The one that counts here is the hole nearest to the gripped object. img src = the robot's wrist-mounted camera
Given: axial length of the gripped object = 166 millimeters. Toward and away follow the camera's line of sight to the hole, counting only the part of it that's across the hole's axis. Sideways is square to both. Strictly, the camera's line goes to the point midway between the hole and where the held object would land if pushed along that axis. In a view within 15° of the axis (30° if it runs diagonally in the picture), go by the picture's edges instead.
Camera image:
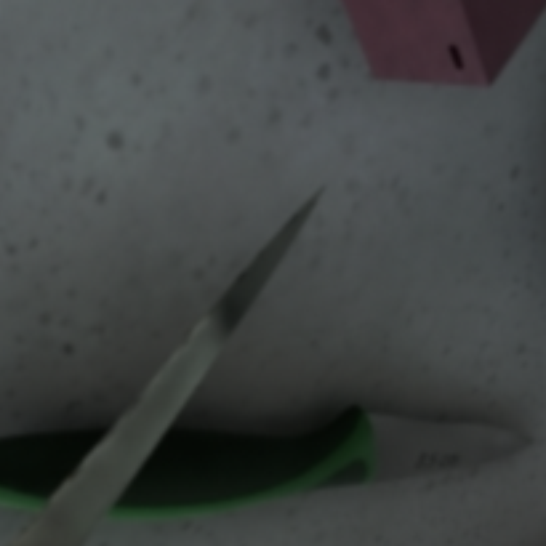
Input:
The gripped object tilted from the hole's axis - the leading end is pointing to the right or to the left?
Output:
Left

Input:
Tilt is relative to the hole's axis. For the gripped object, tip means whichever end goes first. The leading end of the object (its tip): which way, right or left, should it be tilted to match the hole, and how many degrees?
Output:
Right, 2°

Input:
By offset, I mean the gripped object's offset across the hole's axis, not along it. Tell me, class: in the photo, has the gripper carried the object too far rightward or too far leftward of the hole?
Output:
It has carried it too far leftward.

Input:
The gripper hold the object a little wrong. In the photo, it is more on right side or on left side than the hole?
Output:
Left side

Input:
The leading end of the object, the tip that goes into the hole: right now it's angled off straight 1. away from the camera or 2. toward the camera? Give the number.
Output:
1

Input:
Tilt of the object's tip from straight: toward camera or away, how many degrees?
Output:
Away, 3°

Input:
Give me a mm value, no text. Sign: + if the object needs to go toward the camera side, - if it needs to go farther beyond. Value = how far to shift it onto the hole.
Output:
5.5
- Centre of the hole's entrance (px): [456, 57]
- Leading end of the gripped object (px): [325, 184]
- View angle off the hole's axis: 48 degrees
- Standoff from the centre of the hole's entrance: 33.3 mm
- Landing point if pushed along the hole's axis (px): [426, 59]
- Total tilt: 4 degrees
